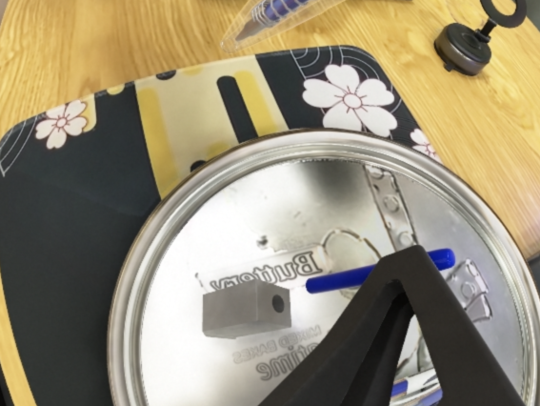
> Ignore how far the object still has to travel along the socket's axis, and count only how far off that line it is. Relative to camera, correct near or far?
Near
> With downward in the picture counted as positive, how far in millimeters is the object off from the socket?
-3 mm
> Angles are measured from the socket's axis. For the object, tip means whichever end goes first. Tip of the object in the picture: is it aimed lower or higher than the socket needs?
higher
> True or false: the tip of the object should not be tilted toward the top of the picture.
True
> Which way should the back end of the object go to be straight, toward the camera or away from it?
Away from the camera, by 9°.
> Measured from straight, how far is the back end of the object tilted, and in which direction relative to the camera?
9°, toward the camera
